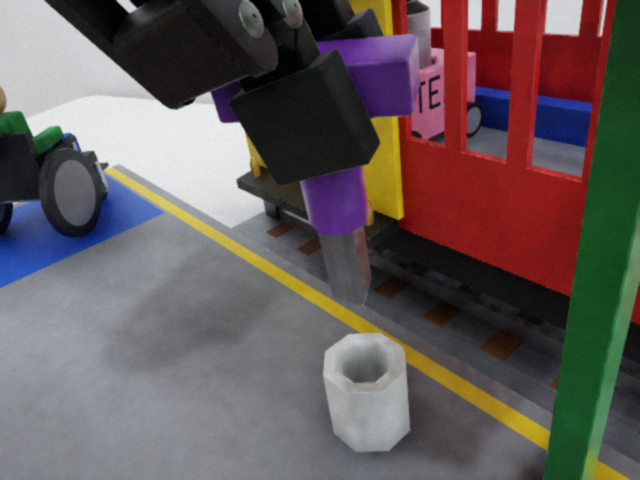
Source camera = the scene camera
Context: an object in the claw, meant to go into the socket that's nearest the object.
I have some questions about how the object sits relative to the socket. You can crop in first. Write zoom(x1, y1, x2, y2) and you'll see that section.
zoom(210, 200, 480, 470)
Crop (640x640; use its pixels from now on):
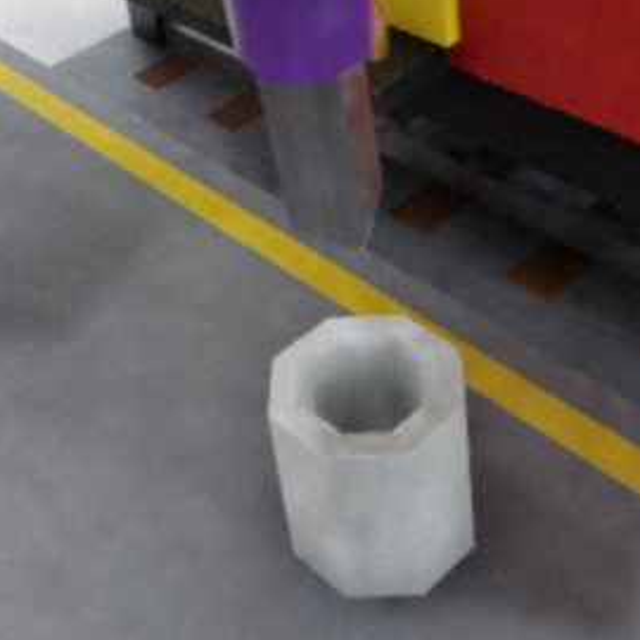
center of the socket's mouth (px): (365, 380)
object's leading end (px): (341, 229)
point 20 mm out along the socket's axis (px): (348, 245)
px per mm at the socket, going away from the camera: 6.4
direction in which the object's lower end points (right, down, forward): [0.17, 0.77, 0.62]
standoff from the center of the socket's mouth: 24.0 mm
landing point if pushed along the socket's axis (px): (362, 395)
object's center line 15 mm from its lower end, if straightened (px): (325, 107)
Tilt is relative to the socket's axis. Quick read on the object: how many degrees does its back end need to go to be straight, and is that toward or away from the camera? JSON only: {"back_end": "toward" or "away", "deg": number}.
{"back_end": "away", "deg": 7}
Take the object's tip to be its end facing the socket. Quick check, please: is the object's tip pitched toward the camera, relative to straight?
No
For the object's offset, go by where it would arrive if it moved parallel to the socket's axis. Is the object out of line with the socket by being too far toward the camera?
Yes
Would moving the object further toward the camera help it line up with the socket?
No
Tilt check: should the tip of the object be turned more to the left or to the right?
left
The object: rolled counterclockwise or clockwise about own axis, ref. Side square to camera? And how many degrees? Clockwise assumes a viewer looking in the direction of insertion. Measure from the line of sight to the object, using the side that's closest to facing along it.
20 degrees clockwise
